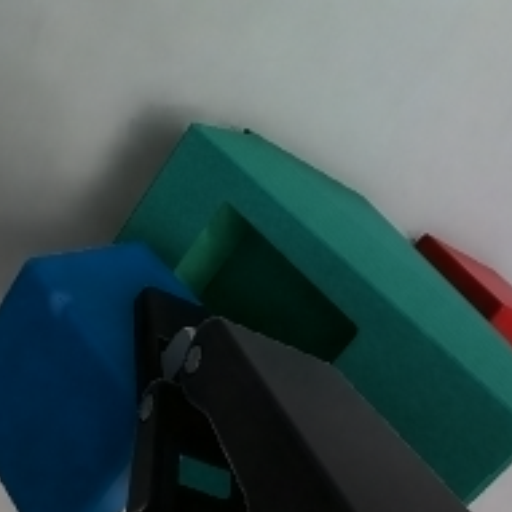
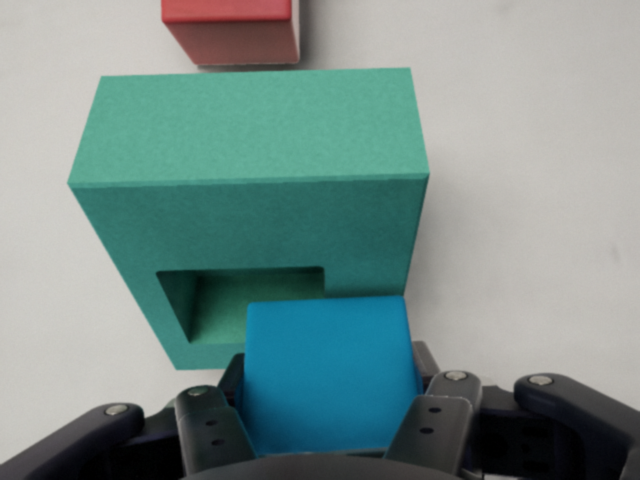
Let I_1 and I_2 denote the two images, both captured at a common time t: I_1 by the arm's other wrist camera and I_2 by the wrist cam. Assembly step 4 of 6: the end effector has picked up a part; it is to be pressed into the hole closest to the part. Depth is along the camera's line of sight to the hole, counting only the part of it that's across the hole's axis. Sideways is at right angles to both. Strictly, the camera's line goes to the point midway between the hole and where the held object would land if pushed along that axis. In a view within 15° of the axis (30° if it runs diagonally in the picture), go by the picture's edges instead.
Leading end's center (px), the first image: (154, 354)
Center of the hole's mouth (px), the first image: (236, 324)
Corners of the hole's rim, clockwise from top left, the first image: (225, 199), (361, 329), (248, 461), (138, 320)
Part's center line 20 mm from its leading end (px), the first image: (112, 372)
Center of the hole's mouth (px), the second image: (249, 309)
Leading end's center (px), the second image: (327, 335)
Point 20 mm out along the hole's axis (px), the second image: (246, 366)
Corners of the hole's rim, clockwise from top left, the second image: (154, 270), (324, 266), (325, 340), (189, 344)
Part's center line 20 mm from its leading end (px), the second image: (330, 389)
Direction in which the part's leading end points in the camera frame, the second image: [-0.04, -0.78, 0.63]
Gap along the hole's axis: 4.2 mm
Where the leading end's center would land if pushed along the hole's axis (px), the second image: (326, 324)
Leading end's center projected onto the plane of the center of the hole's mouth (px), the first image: (162, 352)

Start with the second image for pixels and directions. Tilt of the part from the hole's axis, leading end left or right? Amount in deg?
Left, 1°

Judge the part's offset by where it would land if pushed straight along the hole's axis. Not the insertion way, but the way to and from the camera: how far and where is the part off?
11.2 mm too far from the camera

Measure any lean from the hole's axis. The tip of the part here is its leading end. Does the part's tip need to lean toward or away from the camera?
It needs to lean toward the camera.

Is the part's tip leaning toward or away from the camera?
It's leaning away from the camera.
